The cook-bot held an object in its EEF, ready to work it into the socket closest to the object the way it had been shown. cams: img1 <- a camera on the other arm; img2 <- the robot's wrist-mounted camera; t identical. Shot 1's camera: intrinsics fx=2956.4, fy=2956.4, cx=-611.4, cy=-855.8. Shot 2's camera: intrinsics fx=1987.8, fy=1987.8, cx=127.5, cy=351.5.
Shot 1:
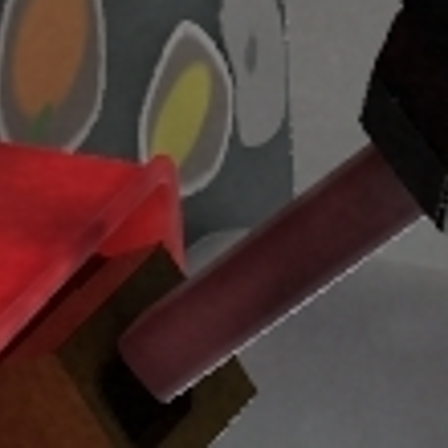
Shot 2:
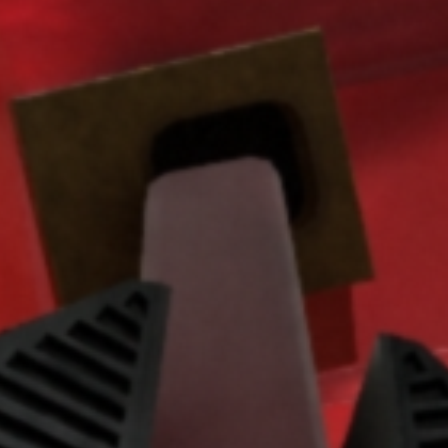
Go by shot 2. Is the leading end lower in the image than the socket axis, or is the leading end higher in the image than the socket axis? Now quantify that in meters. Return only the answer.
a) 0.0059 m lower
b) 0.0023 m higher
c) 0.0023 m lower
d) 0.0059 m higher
a
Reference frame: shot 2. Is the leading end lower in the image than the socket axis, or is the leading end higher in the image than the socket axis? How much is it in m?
Lower, 0.0059 m
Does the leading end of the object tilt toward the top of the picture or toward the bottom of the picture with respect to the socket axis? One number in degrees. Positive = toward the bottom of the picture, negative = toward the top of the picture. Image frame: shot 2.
-14
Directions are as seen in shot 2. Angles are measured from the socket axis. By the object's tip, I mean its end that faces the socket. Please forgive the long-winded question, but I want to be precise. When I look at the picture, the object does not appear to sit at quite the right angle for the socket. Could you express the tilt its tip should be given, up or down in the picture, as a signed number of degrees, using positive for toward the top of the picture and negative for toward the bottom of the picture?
-14°
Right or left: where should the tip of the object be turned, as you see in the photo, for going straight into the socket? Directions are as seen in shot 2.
left
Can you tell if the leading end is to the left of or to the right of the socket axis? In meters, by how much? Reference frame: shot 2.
Left, 0.0031 m
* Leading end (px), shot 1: [156, 355]
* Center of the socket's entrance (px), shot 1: [146, 390]
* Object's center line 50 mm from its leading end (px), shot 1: [303, 247]
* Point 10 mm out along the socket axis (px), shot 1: [177, 382]
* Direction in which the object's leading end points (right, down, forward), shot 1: [-0.49, 0.68, 0.54]
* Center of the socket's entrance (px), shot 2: [235, 176]
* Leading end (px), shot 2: [218, 217]
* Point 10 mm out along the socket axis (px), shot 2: [246, 177]
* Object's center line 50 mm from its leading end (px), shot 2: [225, 331]
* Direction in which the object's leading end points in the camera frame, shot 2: [0.03, -0.34, 0.94]
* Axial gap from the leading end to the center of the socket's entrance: 0.0041 m
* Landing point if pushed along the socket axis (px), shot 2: [214, 216]
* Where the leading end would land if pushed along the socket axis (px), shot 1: [143, 358]
